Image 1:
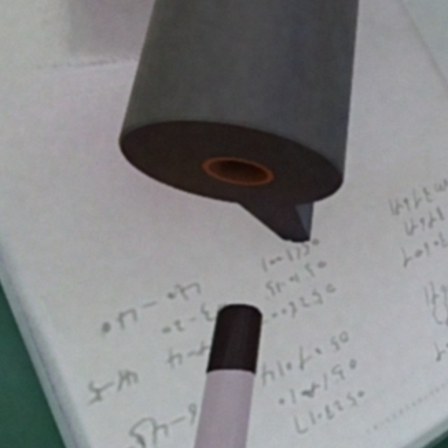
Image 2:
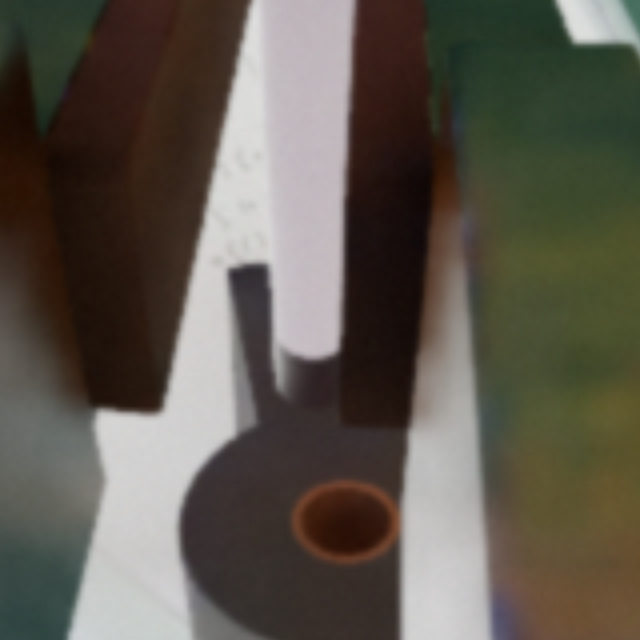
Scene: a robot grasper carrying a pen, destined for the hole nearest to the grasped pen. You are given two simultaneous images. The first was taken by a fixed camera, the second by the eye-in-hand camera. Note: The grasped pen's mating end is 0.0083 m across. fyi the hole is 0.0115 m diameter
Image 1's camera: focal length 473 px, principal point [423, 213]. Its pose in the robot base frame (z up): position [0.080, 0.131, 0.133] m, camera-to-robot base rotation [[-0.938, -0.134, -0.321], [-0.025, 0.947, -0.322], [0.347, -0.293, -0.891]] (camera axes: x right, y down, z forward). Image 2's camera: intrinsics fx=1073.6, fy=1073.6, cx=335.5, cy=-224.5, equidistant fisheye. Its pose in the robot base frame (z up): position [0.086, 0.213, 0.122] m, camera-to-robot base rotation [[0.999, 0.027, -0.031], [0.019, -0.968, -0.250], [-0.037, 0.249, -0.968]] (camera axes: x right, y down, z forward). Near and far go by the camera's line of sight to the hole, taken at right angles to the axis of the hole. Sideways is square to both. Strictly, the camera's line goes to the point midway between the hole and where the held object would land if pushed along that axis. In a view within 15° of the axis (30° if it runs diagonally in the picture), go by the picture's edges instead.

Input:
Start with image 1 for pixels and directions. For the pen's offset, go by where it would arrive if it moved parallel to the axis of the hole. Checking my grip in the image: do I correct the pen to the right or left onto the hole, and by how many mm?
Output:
Left, 4.3 mm
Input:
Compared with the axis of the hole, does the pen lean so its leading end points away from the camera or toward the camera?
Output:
away
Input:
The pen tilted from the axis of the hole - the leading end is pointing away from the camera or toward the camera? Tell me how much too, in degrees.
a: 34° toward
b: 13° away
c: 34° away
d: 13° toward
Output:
b
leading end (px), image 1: [241, 309]
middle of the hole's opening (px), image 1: [238, 172]
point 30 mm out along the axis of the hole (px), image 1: [214, 319]
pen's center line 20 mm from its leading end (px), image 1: [223, 424]
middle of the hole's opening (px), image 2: [346, 520]
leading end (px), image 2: [313, 383]
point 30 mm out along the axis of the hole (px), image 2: [352, 369]
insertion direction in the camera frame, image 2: [-0.02, 0.97, 0.25]
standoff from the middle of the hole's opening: 27.9 mm
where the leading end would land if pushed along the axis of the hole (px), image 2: [311, 522]
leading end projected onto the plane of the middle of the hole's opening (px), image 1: [260, 174]
